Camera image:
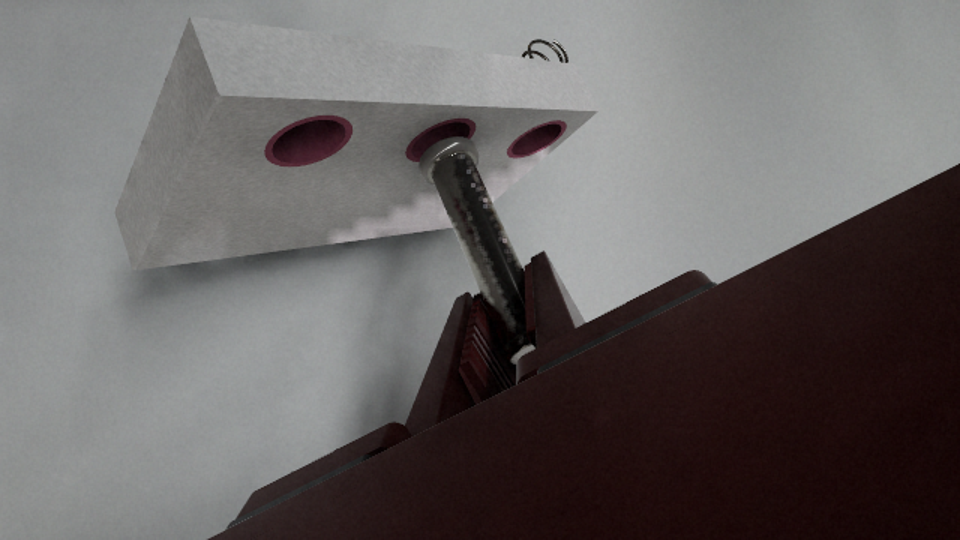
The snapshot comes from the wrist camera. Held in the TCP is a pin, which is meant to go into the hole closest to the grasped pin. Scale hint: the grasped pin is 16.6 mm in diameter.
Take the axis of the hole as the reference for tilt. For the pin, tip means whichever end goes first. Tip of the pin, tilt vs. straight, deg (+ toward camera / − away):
-13°
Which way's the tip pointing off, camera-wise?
Away from the camera.
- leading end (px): (447, 156)
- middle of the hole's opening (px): (441, 141)
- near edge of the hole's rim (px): (435, 128)
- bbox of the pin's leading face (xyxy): [417, 135, 476, 177]
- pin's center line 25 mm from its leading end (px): (479, 231)
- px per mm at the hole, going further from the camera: 1.6
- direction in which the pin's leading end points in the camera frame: [-0.35, -0.83, 0.44]
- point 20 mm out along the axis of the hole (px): (470, 204)
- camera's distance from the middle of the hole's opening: 17.9 cm
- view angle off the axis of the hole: 65°
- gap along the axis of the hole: 5 mm
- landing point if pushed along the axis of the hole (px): (440, 141)
